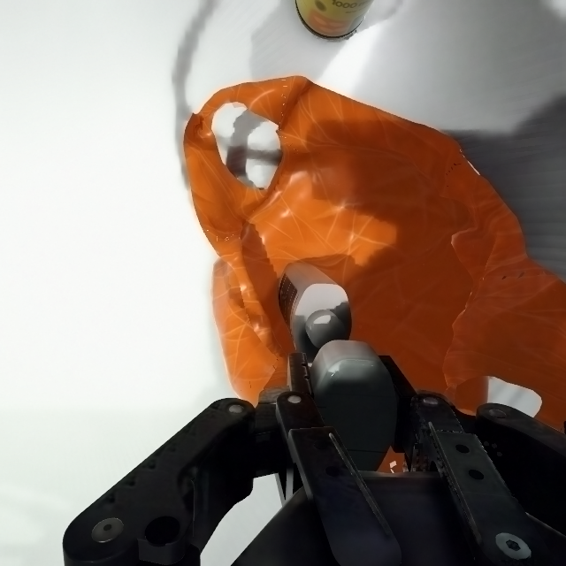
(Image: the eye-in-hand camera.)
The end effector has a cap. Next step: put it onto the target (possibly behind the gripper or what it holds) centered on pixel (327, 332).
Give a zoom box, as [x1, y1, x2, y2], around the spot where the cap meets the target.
[240, 270, 430, 460]
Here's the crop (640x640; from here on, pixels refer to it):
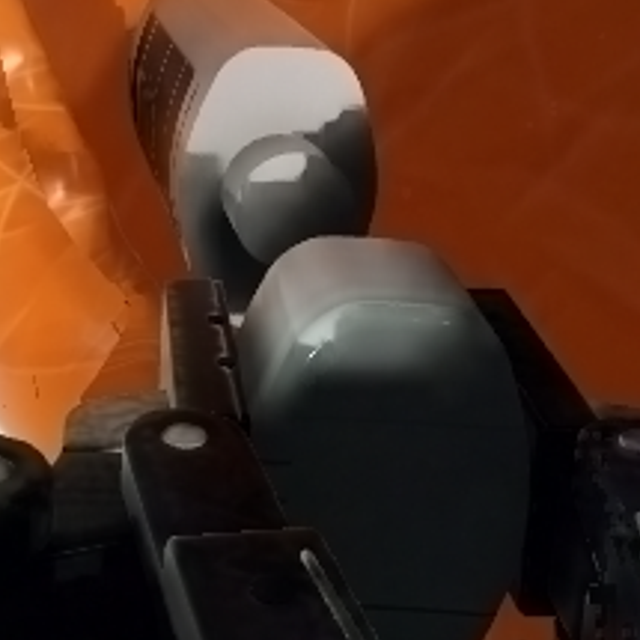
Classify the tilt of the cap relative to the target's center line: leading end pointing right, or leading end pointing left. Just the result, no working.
right
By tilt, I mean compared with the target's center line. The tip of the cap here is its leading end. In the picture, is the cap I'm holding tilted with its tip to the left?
No
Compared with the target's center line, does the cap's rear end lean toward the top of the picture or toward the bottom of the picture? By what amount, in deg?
down, 2 deg
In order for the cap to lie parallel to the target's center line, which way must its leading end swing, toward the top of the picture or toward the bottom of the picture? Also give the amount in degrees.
down, 2 deg
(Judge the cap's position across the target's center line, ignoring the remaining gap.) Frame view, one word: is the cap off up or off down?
down
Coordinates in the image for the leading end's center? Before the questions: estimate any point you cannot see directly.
(347, 420)
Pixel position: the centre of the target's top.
(294, 212)
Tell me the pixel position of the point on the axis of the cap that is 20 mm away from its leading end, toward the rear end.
(382, 513)
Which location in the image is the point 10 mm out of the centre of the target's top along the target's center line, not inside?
(310, 233)
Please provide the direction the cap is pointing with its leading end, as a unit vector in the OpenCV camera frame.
[-0.03, -0.20, 0.98]
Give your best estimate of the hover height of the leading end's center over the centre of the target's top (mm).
42 mm
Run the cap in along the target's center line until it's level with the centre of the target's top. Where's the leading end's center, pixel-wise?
(276, 294)
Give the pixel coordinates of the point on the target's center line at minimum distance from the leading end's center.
(371, 318)
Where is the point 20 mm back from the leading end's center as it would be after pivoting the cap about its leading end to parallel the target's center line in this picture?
(397, 507)
